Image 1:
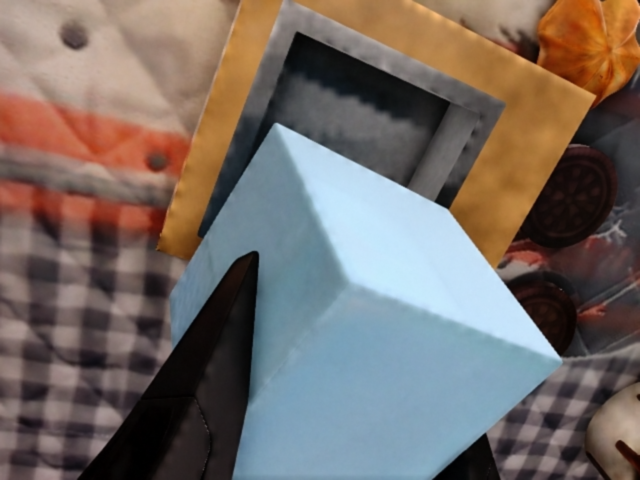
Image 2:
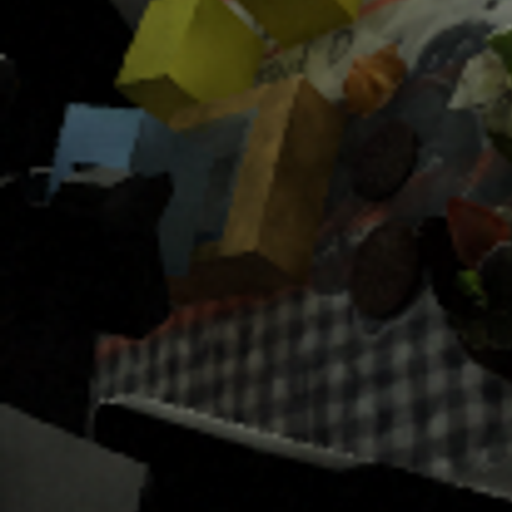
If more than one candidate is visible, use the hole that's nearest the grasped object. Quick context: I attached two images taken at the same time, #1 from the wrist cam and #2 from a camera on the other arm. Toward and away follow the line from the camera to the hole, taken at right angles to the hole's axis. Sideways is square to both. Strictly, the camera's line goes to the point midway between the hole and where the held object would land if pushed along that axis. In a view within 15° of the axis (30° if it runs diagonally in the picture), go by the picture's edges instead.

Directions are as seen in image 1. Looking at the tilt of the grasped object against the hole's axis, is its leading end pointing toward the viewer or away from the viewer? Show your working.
If it were straight, the grasped object would be seen about 26° from end-on
It's seen about 41° from end-on
Its rear end leans 41 - 26 = 15° away from the viewer, so its leading end points toward the viewer
Answer: toward
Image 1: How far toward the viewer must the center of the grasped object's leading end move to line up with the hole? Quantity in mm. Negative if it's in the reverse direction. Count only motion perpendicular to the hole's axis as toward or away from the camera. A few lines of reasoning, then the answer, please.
Image 1: leading end at (310, 250), hole at (350, 169)
Image 2: leading end at (160, 211), hole at (197, 181)
Let g be the gap along the axis, d the offset away from image 1's camera, and s the offset to the right in image 1
s ≈ -22.2 mm
In image 1 it looks 11.2 mm out along the axis: 0.34 g + 0.92 d + 0.18 s = 11.2
In image 2 it looks 9.7 mm out along the axis: 0.85 g - 0.51 d - 0.11 s = 9.7
Solving: g = 15.1 mm, d = 10.9 mm
Answer: 10.9
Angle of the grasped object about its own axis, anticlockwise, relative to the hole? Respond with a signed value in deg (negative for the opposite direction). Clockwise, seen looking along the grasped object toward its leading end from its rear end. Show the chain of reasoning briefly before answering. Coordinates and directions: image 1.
Across its leading end, its midline runs from (258, 321) to (370, 168)
Matched to the hole, that would run from (270, 323) to (358, 163)
So it's rolled about 8° clockwise
Answer: -8
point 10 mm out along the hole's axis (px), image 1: (358, 179)
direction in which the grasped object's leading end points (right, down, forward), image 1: [-0.25, -0.59, 0.77]
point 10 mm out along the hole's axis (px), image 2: (185, 171)
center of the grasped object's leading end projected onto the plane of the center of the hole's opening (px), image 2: (180, 225)
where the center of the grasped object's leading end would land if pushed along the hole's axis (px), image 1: (303, 231)
